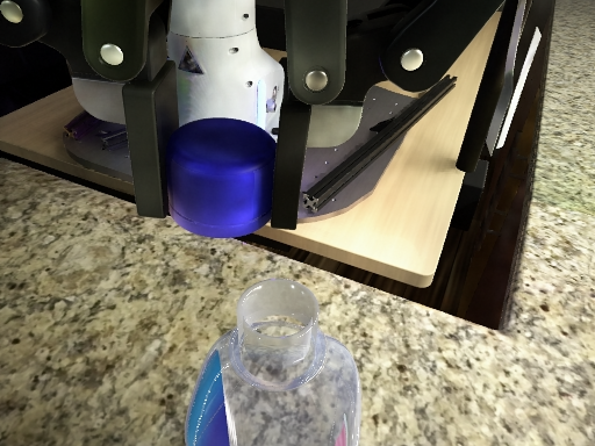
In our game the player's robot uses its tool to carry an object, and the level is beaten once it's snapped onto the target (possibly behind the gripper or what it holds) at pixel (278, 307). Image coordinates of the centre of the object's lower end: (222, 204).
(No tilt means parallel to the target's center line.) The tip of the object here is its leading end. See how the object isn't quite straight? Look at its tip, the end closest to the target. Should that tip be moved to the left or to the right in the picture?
Right
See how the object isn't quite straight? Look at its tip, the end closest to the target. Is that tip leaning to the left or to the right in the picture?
Left
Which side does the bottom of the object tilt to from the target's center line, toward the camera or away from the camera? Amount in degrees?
1° away
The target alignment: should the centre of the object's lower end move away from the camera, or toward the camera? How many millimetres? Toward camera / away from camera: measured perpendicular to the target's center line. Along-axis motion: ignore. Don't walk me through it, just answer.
17.2 mm toward
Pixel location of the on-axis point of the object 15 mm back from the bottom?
(222, 160)
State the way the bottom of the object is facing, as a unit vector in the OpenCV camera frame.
[-0.10, 0.77, 0.63]
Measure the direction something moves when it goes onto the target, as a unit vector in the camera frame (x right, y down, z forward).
[-0.04, 0.78, 0.62]
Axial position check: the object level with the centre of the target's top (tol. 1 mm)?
no
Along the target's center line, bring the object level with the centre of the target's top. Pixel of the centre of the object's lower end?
(227, 269)
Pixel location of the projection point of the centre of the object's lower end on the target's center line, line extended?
(279, 240)
